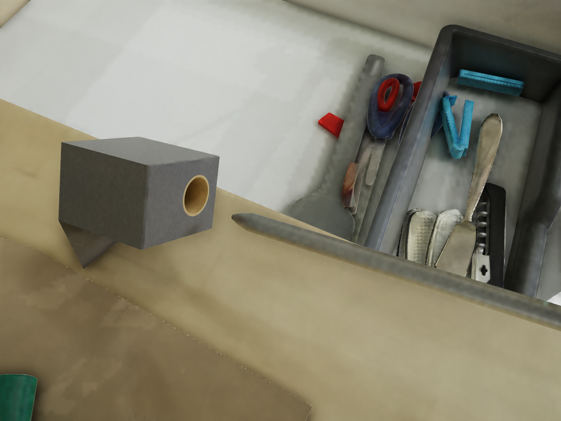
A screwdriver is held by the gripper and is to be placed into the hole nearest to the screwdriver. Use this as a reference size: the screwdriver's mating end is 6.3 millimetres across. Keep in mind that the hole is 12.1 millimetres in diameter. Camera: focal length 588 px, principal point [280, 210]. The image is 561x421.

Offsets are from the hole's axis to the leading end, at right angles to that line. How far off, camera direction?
8.6 mm too far from the camera.

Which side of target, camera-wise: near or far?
Far.

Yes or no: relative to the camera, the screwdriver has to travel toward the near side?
Yes

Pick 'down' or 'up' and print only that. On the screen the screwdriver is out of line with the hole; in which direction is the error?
down

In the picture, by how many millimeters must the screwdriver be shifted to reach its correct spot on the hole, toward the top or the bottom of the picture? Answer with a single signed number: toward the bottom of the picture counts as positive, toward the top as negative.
-3.3 mm
